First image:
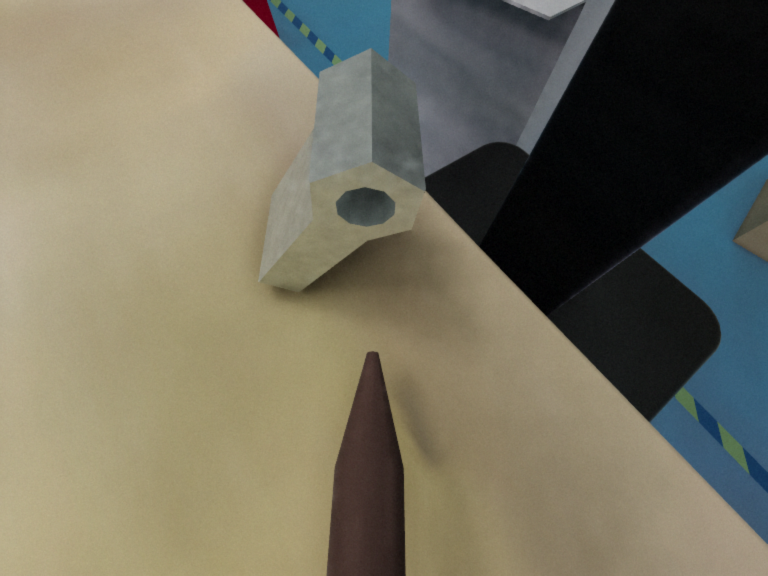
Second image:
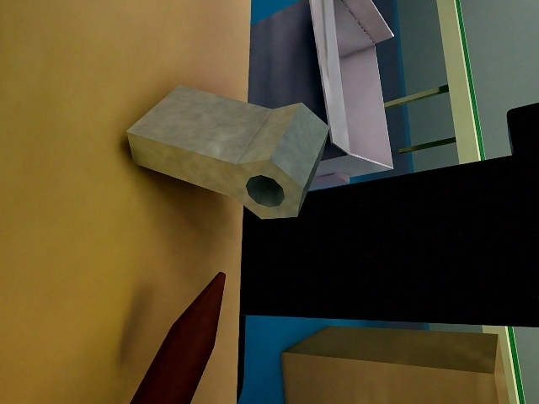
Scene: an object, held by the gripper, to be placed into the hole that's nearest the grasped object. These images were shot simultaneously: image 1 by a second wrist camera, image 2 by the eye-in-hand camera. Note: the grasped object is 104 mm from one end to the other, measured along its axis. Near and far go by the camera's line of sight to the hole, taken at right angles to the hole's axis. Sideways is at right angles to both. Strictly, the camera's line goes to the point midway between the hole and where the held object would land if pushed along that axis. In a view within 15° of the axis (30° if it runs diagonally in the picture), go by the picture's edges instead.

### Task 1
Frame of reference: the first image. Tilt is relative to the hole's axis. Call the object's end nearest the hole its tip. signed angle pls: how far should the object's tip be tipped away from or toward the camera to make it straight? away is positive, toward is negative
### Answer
-5°

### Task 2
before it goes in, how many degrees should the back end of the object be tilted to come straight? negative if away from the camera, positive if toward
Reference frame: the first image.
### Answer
-5°

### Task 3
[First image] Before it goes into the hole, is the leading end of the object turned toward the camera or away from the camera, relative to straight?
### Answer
away

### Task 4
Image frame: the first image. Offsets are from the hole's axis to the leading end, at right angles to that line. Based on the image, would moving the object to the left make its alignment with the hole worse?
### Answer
No

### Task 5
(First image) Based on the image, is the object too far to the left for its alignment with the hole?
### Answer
No

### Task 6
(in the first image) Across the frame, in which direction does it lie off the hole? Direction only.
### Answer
right

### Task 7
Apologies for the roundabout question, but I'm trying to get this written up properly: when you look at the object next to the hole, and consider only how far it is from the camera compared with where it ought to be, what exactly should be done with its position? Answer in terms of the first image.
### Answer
Move it closer to the camera

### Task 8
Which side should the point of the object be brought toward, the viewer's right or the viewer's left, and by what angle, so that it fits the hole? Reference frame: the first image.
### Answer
The viewer's left, 2°

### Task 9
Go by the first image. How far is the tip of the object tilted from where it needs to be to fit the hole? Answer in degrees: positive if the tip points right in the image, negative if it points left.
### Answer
+2°

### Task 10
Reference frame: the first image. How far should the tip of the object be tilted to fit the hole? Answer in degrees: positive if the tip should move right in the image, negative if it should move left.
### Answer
-2°
